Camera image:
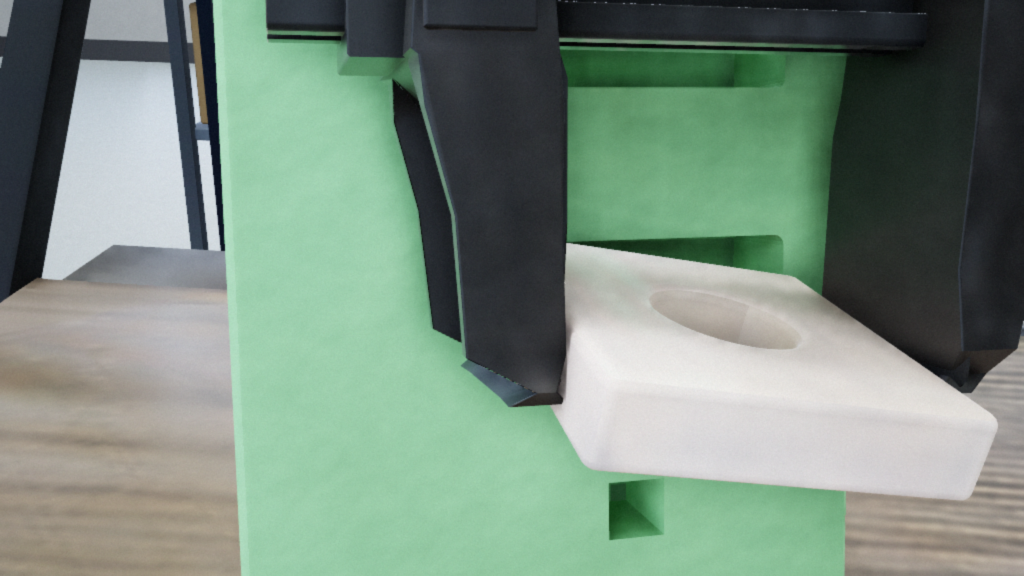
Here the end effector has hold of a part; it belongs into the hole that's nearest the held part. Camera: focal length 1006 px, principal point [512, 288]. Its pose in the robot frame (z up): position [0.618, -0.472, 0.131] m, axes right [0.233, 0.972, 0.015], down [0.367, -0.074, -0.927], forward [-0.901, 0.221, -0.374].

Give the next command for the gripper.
Tilt the part's tail end 14 deg toward the top of the picture and 4 deg nearer to the camera, pivoting on its leading end. Turn it 10 deg anticlockwise, as seen from its tail end. Then push it straight in.

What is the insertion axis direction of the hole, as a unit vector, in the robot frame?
[-0.96, 0.00, -0.27]

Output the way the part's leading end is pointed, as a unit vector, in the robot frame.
[-1.00, 0.01, -0.03]

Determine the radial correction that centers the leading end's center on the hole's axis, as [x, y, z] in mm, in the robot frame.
[-0.1, 0.0, 0.3]

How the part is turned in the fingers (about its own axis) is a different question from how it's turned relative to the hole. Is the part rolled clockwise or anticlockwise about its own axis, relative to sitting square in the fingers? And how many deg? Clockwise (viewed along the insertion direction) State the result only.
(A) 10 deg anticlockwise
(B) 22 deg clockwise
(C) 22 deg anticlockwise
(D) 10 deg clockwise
D
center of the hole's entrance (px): [635, 281]
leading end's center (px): [646, 287]
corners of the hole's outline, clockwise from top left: [475, 244], [783, 234], [782, 316], [477, 332]
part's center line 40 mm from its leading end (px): [787, 425]
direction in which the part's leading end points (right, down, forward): [-0.23, -0.34, 0.91]
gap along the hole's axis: 4.4 mm
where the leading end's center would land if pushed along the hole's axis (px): [635, 284]
